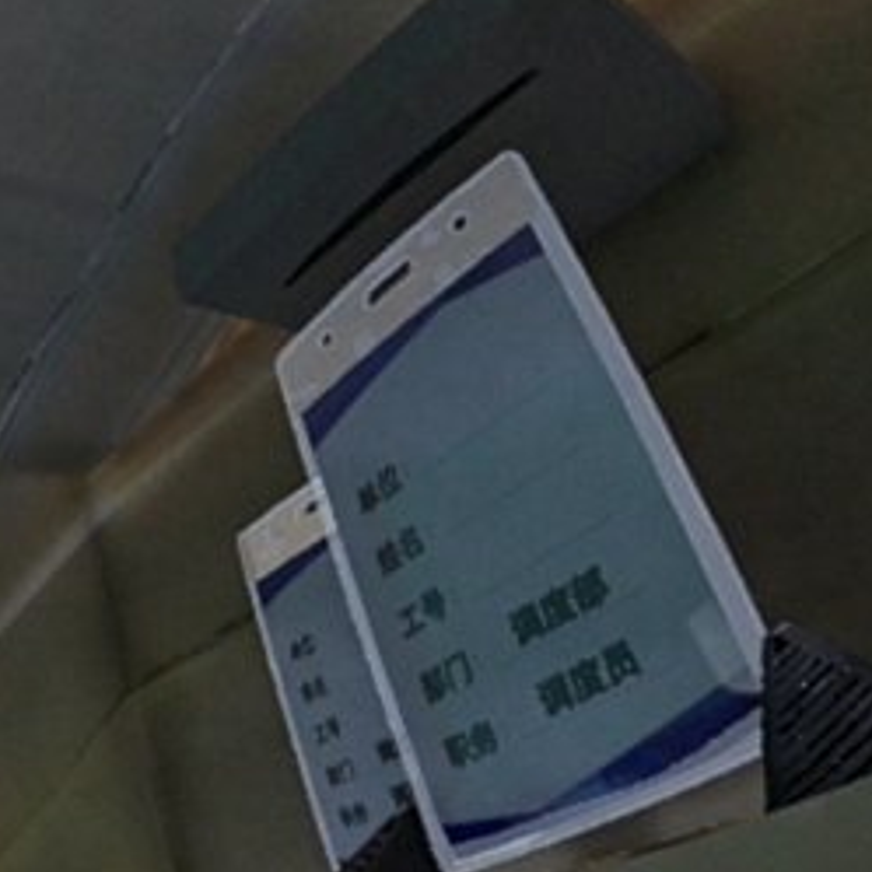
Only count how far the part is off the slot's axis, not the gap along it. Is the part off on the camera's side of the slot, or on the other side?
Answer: the other side
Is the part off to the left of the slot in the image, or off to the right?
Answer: It's off to the left.
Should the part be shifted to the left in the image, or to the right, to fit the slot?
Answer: It should be shifted to the right.
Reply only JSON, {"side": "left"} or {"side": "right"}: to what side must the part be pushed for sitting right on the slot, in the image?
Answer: {"side": "right"}
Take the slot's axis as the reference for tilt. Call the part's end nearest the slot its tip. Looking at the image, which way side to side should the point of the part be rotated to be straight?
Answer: Right
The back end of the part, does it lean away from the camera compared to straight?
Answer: No
